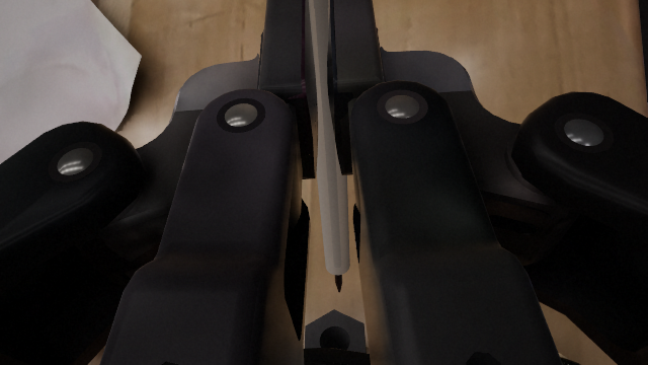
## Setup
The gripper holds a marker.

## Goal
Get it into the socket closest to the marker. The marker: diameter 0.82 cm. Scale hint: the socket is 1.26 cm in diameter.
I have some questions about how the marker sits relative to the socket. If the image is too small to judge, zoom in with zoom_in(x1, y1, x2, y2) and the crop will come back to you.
zoom_in(250, 205, 410, 365)
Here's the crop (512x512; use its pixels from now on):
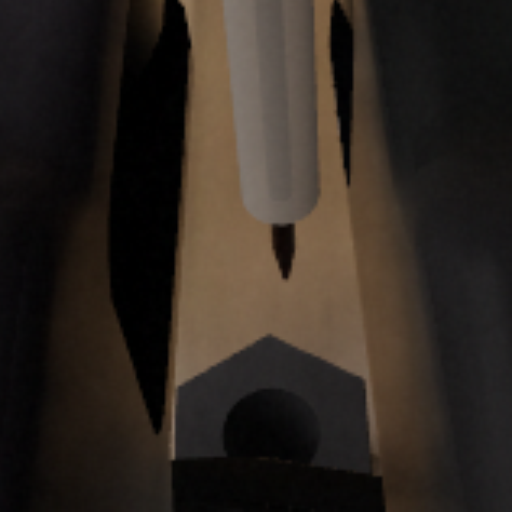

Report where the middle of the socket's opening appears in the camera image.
(271, 433)

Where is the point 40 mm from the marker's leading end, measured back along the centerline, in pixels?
(270, 37)

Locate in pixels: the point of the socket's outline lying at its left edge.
(222, 439)

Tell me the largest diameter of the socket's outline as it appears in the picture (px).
98 px

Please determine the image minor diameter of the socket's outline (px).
93 px

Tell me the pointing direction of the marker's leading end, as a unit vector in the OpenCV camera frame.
[0.06, 0.73, 0.68]

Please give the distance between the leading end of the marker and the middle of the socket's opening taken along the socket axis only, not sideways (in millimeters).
32.7 mm

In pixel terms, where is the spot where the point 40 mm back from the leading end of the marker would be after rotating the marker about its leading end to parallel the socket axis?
(262, 38)

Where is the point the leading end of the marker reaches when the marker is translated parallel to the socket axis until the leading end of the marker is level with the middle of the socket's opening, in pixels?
(299, 417)

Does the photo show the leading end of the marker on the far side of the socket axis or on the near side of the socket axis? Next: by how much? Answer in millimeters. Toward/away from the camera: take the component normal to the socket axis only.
far side, 1.7 mm

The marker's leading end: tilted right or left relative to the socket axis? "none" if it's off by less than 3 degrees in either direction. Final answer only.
none
